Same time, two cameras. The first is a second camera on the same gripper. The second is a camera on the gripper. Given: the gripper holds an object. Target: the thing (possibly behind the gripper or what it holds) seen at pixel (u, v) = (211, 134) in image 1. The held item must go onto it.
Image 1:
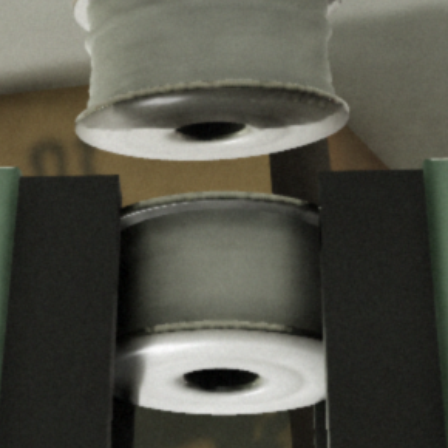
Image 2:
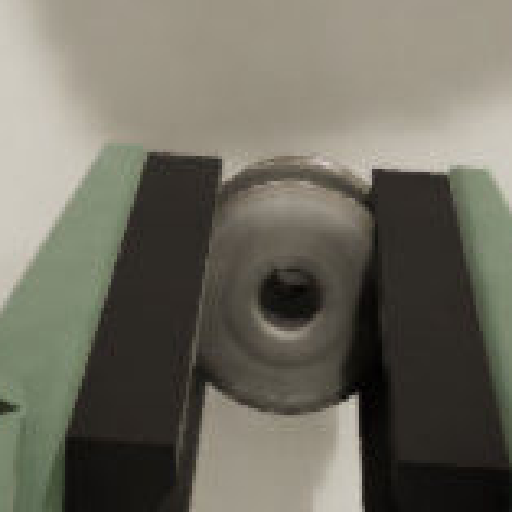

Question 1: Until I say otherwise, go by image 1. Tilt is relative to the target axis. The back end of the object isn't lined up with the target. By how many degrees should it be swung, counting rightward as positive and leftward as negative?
+2°

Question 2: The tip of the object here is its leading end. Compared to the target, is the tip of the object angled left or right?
Right.

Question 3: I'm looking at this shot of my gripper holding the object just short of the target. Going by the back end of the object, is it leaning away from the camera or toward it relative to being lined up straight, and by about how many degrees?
Toward the camera, 12°
